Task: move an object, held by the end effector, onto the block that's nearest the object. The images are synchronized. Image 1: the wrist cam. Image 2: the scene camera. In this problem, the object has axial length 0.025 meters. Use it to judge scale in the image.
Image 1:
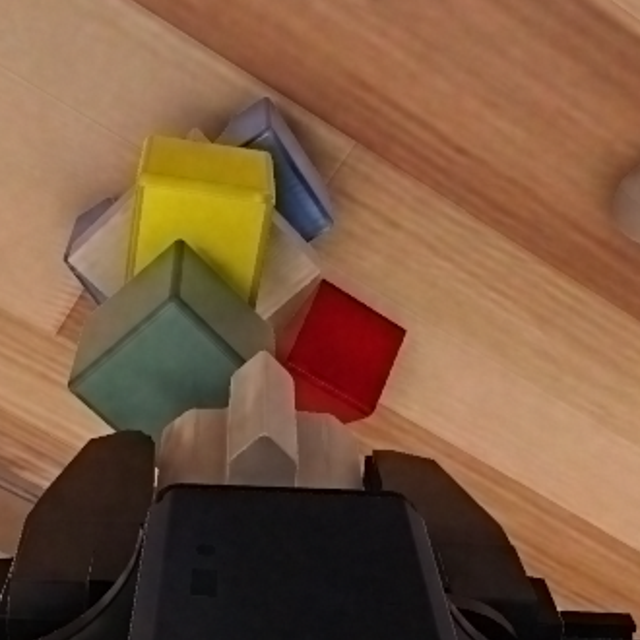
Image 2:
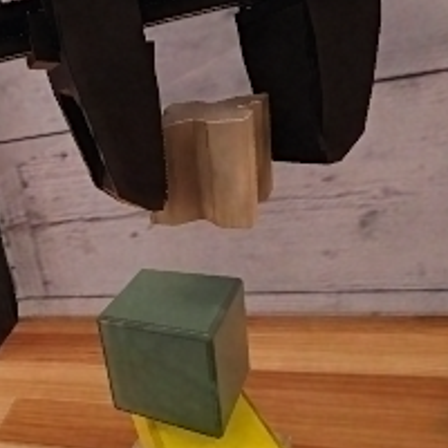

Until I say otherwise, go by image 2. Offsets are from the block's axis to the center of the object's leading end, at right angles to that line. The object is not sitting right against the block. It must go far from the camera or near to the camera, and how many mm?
Near to the camera, by 9.8 mm.
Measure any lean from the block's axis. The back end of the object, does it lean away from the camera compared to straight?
No
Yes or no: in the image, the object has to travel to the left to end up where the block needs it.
Yes
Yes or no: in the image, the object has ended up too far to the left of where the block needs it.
No
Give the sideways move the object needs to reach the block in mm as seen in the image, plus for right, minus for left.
-13.1 mm
